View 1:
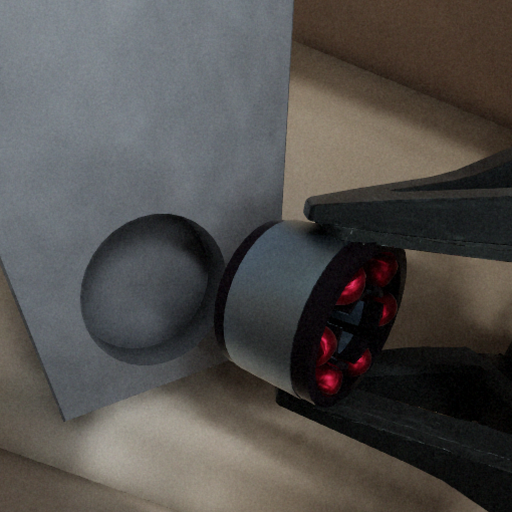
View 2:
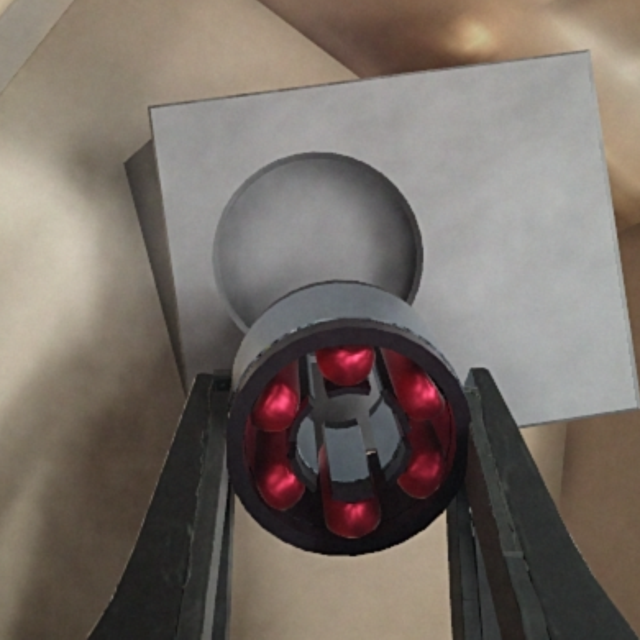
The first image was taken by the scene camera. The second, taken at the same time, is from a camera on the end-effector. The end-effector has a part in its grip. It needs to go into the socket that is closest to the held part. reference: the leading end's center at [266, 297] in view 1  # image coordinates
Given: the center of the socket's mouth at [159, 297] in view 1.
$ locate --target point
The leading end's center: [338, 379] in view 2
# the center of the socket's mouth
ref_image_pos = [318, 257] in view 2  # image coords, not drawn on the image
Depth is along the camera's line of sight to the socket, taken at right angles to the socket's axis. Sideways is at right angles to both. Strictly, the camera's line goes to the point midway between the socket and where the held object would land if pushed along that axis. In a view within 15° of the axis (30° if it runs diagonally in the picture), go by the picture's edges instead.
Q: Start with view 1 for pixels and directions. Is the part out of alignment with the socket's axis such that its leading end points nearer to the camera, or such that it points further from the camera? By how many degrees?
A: Nearer, 10°
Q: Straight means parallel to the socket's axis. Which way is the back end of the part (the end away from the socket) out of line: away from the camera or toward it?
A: Away from the camera
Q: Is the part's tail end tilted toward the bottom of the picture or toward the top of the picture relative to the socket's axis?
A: Up
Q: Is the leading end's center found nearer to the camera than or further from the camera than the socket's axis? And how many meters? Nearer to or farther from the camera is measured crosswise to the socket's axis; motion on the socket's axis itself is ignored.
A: Further, 0.0144 m
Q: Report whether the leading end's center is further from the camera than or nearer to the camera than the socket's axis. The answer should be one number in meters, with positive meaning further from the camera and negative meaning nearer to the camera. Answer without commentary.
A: 0.0144
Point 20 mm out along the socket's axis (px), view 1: [195, 330]
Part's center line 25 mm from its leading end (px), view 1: [365, 331]
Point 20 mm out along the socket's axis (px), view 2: [319, 256]
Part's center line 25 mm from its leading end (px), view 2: [351, 448]
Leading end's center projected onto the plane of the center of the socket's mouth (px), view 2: [336, 366]
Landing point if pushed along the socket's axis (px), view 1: [229, 275]
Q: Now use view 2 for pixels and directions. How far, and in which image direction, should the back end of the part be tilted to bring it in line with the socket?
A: 3° to the left
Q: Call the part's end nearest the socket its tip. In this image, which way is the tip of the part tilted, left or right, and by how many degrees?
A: Left, 3 degrees
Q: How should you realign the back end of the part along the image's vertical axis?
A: Tilt it up
